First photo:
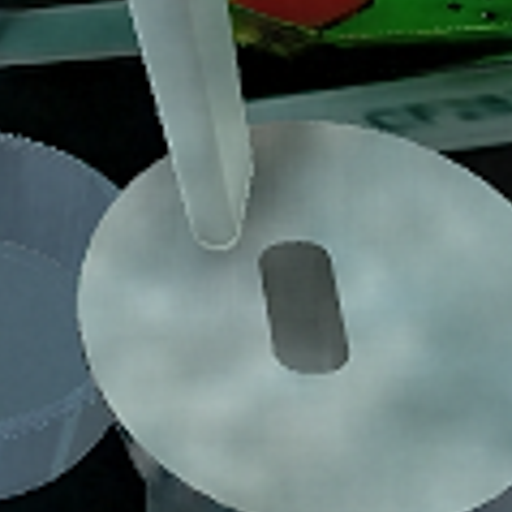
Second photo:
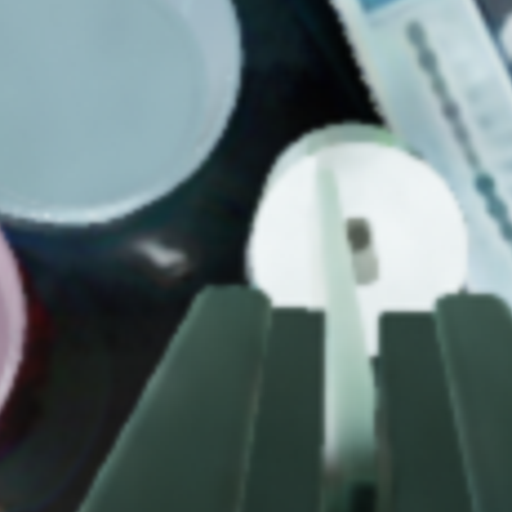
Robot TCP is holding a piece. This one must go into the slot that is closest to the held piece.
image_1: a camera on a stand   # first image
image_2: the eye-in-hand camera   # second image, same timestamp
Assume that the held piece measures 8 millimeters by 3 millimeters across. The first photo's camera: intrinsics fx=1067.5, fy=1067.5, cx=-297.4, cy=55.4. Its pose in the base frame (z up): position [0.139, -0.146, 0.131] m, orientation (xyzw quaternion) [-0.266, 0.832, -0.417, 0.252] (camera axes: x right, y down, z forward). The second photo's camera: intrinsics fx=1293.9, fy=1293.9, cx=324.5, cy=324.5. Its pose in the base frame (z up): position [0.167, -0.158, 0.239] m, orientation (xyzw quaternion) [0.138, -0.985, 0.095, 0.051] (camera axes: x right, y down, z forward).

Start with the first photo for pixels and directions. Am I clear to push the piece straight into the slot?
No. Swing the piece's rear end 3 deg farther from the camera, pivoting on its leading end. Turn it 17 deg counterclockwise, as seen from its rear end. Shift the piece 0.38 cm right and 0.82 cm closer to the camera. Then guide it straight in.
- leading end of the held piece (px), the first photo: (223, 199)
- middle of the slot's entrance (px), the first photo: (302, 305)
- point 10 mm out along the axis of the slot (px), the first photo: (295, 240)
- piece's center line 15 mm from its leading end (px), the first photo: (202, 99)
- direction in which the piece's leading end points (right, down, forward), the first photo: [0.45, 0.52, 0.73]
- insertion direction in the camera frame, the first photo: [0.44, 0.56, 0.70]
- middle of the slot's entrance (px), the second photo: (360, 251)
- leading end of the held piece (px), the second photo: (321, 197)
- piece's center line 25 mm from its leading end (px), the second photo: (325, 233)
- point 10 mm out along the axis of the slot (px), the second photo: (362, 264)
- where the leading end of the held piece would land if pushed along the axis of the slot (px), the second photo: (321, 197)
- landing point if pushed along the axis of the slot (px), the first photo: (224, 202)
